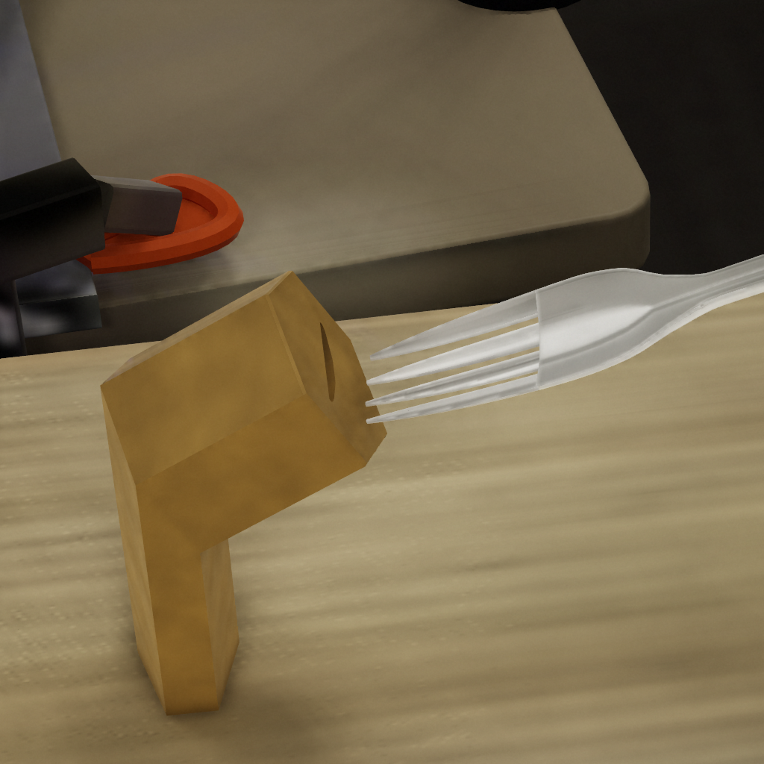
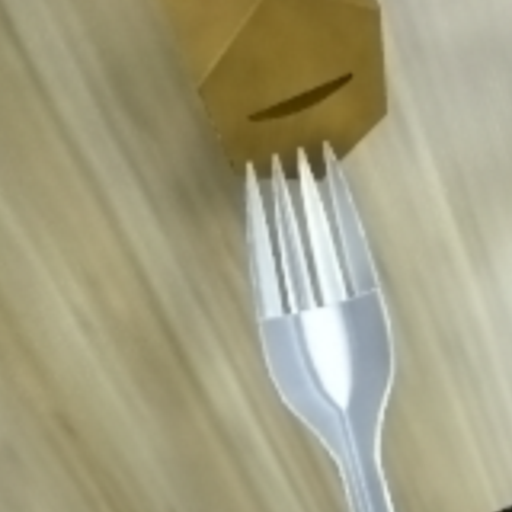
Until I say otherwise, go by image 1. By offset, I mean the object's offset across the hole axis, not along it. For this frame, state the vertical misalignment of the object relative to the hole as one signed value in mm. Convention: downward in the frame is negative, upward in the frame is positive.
-8 mm
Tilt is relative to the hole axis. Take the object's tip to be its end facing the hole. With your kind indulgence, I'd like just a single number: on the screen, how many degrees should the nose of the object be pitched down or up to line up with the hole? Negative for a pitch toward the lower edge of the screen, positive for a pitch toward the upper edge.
-11°
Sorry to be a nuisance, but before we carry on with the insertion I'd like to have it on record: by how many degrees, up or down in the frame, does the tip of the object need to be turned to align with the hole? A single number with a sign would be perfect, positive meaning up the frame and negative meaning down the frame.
-11°
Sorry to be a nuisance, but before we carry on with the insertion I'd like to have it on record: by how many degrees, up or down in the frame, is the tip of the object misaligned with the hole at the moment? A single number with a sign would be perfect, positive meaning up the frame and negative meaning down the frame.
+11°
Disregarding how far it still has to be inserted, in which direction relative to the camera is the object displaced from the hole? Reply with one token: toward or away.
toward
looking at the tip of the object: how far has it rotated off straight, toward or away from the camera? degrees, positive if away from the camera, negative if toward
+4°
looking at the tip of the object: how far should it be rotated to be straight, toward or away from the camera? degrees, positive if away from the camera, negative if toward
-4°
